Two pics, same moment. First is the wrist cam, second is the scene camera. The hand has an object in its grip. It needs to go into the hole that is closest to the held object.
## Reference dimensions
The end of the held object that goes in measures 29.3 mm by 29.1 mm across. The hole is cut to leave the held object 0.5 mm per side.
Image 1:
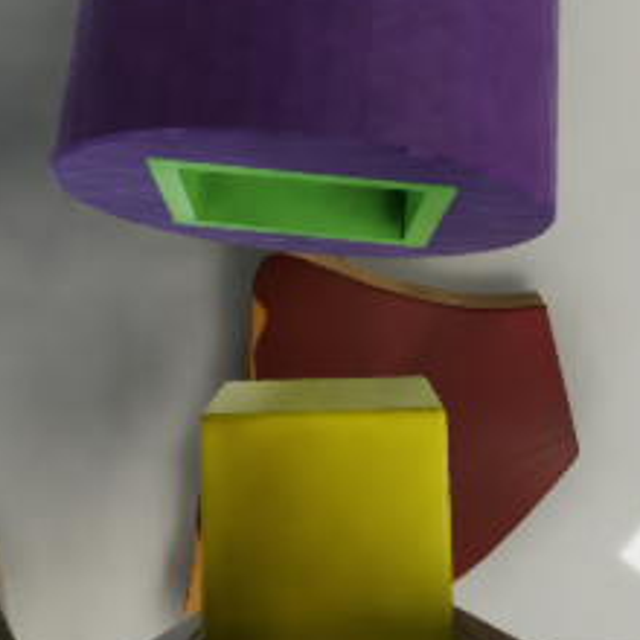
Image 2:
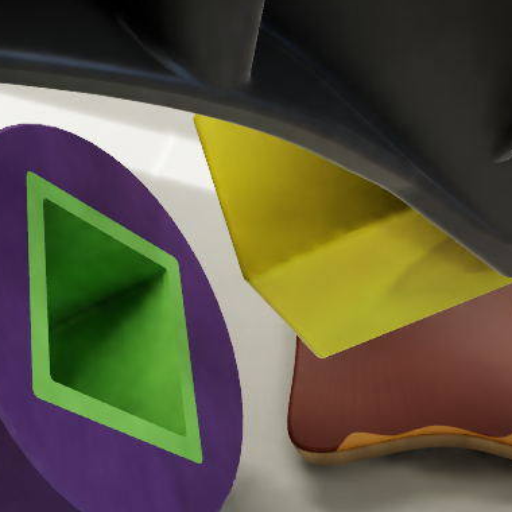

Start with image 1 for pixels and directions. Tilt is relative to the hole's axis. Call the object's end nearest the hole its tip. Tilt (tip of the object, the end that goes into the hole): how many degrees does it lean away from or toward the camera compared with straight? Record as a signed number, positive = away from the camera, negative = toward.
-12°

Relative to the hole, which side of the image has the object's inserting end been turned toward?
Left

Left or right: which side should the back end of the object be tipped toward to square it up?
Left

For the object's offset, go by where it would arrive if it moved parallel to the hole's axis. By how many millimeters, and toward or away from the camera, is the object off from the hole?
5.0 mm away from the camera.

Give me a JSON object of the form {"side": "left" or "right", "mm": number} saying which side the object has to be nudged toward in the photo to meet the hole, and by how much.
{"side": "left", "mm": 5.3}
